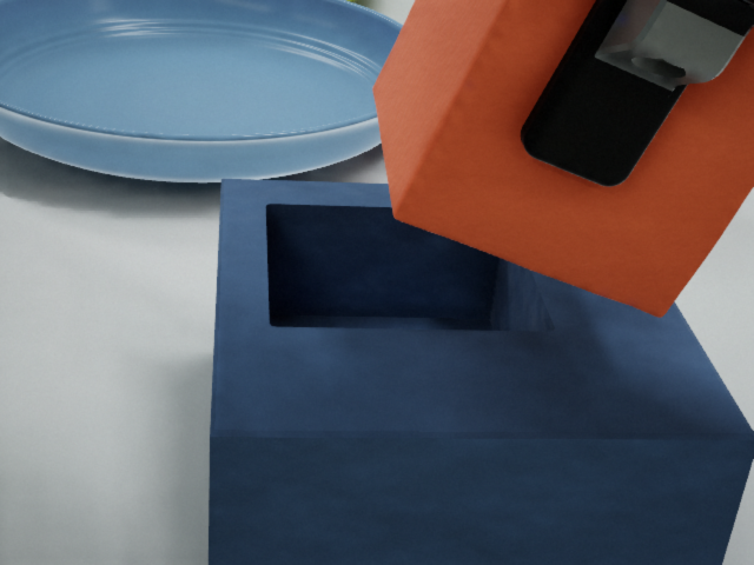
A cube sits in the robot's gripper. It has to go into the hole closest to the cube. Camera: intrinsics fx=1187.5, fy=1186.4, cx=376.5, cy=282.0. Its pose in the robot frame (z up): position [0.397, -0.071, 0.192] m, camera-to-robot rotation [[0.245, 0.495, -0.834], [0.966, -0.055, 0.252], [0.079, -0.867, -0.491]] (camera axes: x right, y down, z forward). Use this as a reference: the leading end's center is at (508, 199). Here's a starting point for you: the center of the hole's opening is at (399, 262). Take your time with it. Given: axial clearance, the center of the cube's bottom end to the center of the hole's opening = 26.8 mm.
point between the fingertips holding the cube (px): (523, 110)
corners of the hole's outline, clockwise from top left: (265, 203), (505, 210), (556, 331), (269, 326)
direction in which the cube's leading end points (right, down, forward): [-0.43, 0.77, 0.47]
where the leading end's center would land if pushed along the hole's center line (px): (492, 304)
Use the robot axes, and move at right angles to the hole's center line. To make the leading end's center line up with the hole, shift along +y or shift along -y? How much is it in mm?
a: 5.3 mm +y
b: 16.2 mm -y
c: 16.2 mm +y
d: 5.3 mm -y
b
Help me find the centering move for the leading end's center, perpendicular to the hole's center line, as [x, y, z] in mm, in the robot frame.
[-21.6, -16.2, 0.0]
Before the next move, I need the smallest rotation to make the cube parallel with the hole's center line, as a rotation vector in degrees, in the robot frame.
[20, -7, 0]
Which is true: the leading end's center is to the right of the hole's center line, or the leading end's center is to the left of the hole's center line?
right
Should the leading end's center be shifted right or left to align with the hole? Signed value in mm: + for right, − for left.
-22.7
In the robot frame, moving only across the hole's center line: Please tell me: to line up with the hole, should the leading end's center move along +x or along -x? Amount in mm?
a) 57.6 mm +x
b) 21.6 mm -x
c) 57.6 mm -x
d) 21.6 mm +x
b
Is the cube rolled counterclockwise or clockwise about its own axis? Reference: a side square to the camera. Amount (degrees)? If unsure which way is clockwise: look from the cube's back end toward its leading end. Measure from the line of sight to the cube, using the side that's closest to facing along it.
counterclockwise, 23 deg
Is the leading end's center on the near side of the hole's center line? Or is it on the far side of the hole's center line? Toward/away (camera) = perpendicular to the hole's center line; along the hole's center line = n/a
near side
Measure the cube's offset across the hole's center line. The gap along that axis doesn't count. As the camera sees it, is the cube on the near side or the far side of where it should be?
the near side
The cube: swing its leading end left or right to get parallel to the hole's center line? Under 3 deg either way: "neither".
right
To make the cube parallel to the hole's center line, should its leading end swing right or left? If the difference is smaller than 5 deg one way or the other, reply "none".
right
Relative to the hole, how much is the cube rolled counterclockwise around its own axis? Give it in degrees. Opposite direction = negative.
0
